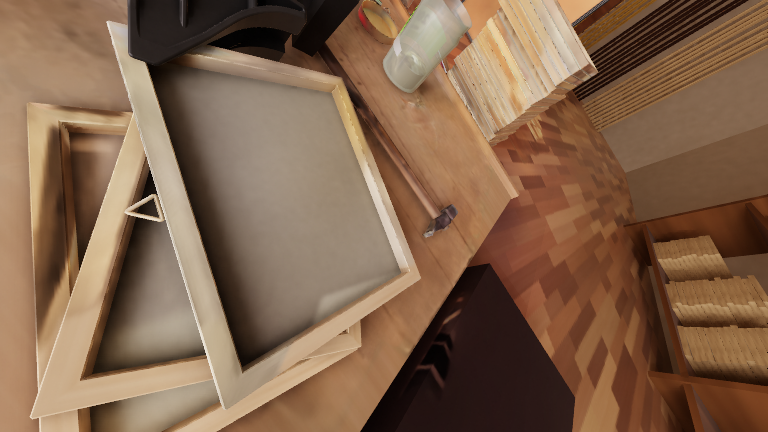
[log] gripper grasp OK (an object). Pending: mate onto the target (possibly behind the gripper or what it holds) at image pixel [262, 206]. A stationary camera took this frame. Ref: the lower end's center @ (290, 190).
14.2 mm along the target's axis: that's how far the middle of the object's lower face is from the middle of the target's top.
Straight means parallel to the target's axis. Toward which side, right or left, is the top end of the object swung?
right
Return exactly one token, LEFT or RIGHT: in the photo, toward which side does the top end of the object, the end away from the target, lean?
RIGHT
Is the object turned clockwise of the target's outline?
No.
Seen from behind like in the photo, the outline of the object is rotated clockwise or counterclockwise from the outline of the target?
counterclockwise
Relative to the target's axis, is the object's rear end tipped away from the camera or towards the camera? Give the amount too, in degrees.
1 degree away
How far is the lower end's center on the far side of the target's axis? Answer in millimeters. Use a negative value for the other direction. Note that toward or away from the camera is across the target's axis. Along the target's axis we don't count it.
15.6
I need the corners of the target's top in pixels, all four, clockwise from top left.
(152, 51), (351, 125), (362, 347), (25, 423)
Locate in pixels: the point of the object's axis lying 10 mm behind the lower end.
(294, 185)
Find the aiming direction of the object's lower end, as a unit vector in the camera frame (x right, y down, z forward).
[-0.62, 0.31, 0.72]
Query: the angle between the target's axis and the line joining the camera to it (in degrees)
22
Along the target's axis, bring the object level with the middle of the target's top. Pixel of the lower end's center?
(286, 197)
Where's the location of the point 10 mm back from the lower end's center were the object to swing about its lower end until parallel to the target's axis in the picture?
(293, 185)
